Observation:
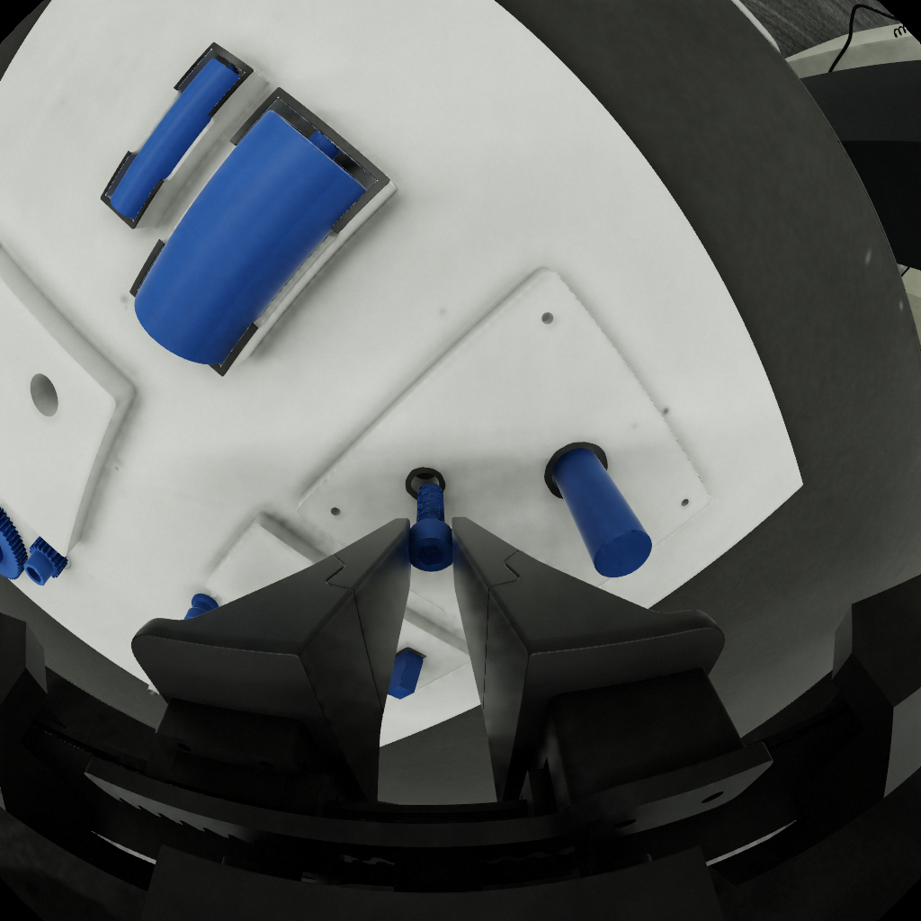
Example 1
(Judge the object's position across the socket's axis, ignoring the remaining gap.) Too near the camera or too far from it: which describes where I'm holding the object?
Too far from it.
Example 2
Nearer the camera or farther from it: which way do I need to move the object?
Nearer the camera.
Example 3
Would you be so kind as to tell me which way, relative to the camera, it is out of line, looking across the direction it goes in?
Away from the camera
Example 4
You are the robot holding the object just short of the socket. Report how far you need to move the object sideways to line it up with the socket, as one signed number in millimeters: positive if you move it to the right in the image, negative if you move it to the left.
-1.6 mm
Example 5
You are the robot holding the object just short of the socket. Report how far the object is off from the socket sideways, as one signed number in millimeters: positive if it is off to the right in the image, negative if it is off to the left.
+1.6 mm
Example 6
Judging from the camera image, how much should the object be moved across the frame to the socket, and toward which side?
1.6 mm toward the left
